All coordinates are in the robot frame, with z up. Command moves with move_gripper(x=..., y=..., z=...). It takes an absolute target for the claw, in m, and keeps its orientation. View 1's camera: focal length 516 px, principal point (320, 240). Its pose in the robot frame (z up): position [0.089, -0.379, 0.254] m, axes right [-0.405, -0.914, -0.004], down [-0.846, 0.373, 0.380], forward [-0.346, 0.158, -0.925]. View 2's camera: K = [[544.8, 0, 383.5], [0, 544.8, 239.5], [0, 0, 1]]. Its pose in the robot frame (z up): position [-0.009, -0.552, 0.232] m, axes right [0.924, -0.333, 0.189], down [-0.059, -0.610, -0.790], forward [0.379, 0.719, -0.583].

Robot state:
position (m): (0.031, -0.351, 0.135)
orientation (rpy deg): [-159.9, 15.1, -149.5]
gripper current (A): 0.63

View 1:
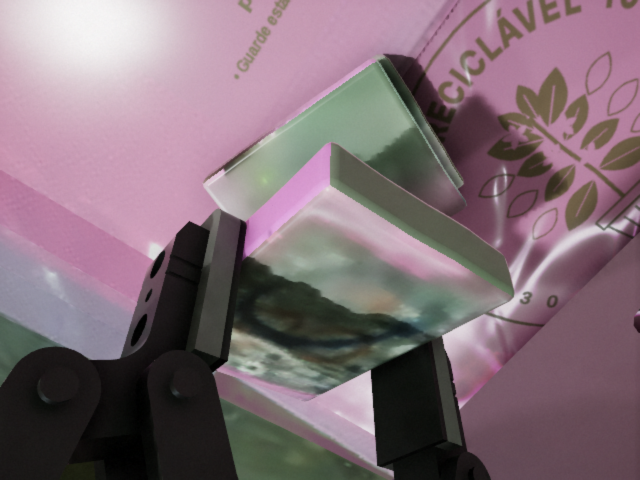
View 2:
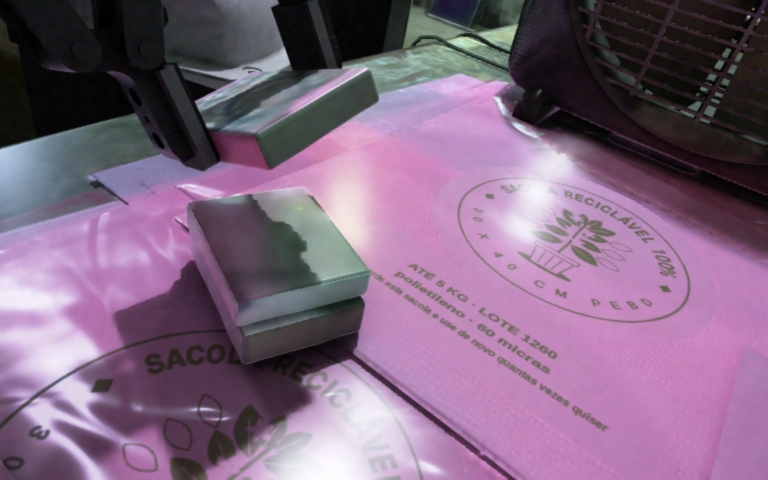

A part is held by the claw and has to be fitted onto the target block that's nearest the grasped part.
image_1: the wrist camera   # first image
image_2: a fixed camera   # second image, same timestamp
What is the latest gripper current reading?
0.63 A

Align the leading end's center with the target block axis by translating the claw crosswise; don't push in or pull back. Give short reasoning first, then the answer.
Now at (0.031, -0.351, 0.135)
Move by (0.006, -0.009, 0.000)
x: 0.031 + 0.006 = 0.037
y: -0.351 - 0.009 = -0.360
z: 0.135 + 0.000 = 0.135
=> move_gripper(x=0.037, y=-0.360, z=0.135)

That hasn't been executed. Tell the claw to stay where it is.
move_gripper(x=0.031, y=-0.351, z=0.135)
